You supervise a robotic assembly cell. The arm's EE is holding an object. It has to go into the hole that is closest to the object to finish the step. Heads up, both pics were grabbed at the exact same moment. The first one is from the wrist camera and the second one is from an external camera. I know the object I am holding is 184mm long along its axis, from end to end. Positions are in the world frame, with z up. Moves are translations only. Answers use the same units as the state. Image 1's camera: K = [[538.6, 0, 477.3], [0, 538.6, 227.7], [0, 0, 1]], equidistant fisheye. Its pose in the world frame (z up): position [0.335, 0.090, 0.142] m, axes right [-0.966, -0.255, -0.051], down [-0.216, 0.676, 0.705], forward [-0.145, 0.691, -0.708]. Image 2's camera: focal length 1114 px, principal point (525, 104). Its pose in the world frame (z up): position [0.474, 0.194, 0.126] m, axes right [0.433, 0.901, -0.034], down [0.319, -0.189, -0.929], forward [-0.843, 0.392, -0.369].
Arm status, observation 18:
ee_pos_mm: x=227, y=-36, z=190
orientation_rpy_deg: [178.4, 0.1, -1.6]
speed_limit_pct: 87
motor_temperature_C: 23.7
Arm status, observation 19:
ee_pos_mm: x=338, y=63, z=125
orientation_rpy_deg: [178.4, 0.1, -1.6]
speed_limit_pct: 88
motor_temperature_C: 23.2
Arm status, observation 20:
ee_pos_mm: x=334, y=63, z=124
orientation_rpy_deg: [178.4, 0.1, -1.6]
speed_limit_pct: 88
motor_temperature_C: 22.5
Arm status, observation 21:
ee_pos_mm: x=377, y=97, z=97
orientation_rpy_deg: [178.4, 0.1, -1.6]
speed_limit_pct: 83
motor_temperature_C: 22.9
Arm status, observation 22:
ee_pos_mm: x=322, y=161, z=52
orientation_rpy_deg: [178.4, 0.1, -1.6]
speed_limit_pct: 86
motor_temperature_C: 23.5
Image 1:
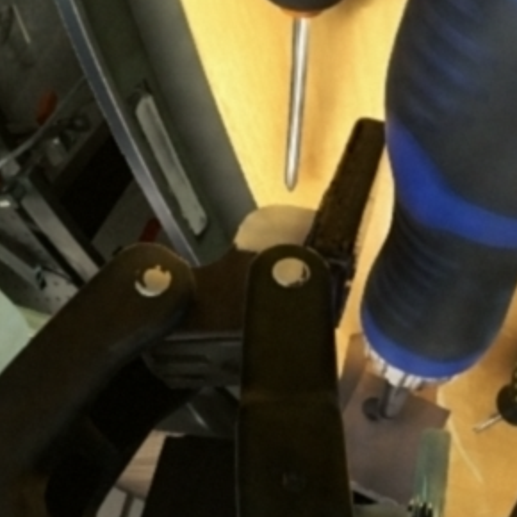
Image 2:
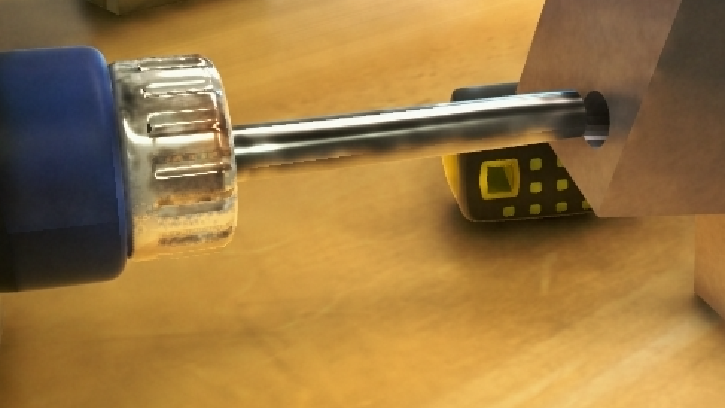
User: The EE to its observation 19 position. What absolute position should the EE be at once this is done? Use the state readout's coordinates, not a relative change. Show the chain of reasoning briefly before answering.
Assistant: Now at x=322, y=161, z=52
Move by x=16, y=-98, z=73
x: 322 + 16 = 338
y: 161 - 98 = 63
z: 52 + 73 = 125
Answer: x=338, y=63, z=125

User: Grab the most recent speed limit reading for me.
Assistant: 86%

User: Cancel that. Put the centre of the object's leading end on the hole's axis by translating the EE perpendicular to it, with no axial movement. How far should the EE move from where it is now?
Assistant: x=5, y=0, z=1
